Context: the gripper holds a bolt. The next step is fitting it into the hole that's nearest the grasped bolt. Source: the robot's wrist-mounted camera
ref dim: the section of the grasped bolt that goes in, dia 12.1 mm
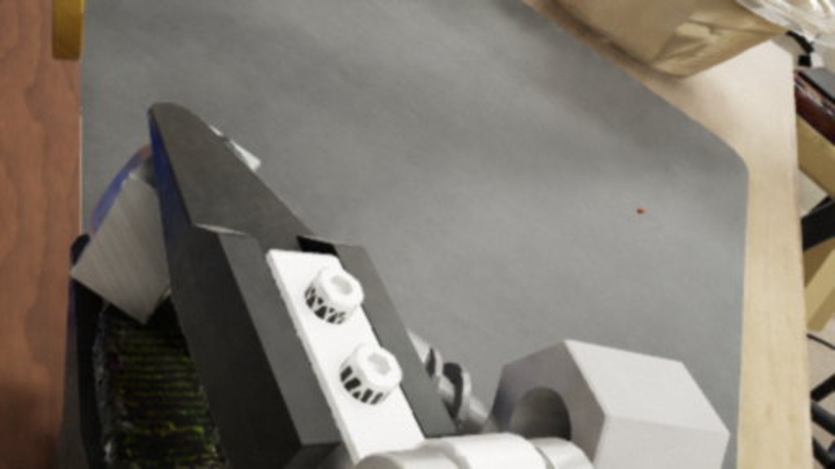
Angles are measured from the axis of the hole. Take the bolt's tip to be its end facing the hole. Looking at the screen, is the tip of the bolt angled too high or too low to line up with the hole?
Too low
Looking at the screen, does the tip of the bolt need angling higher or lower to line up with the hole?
Higher
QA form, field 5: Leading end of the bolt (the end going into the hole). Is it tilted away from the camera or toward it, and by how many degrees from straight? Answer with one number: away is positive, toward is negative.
-17°
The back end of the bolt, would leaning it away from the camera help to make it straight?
No
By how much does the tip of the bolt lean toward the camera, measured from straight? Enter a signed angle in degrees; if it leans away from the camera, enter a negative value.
17°
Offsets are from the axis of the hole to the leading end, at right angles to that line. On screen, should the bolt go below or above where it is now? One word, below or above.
above
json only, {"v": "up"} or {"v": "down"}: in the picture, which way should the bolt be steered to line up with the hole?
{"v": "up"}
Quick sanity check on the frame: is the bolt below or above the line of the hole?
Below
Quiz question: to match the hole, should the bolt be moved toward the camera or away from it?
Toward it
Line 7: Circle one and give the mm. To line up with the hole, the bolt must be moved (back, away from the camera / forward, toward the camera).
Forward, toward the camera, 8 mm
